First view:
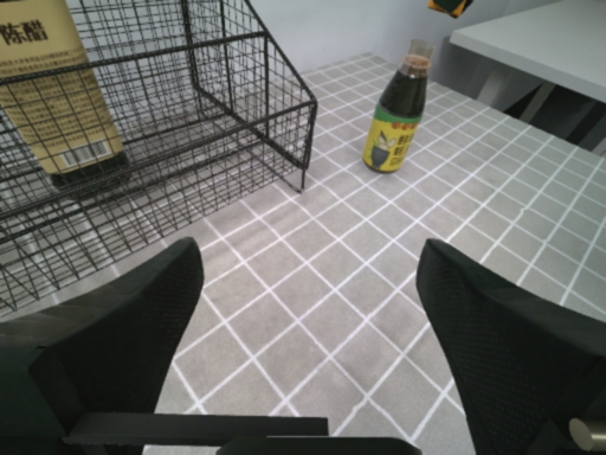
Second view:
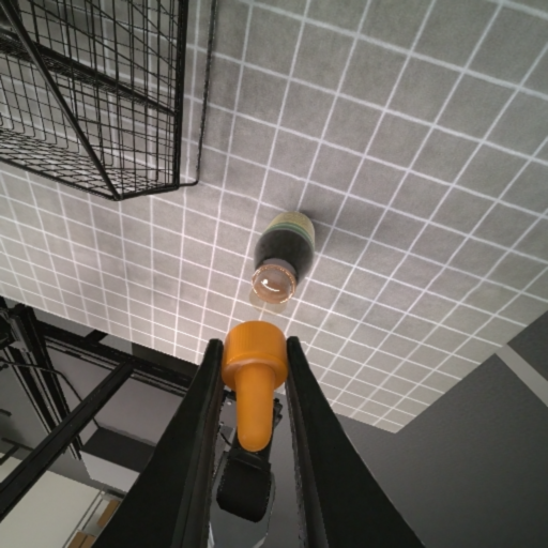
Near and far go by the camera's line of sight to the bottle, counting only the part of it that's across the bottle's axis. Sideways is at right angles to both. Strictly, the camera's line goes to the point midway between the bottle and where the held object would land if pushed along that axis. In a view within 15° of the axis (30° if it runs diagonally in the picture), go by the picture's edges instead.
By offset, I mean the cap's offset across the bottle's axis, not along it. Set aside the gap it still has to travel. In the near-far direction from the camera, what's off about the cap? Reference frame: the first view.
It's too near the camera.
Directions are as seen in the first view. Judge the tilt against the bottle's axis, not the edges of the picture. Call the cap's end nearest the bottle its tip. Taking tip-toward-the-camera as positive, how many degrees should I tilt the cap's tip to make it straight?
-14 degrees
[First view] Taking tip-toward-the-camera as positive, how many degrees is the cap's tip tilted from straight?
14 degrees
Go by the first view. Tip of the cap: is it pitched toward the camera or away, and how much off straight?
Toward, 14°
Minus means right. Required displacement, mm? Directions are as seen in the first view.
7 mm
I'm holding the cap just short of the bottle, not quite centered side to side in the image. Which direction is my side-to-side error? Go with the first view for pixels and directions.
Rightward.
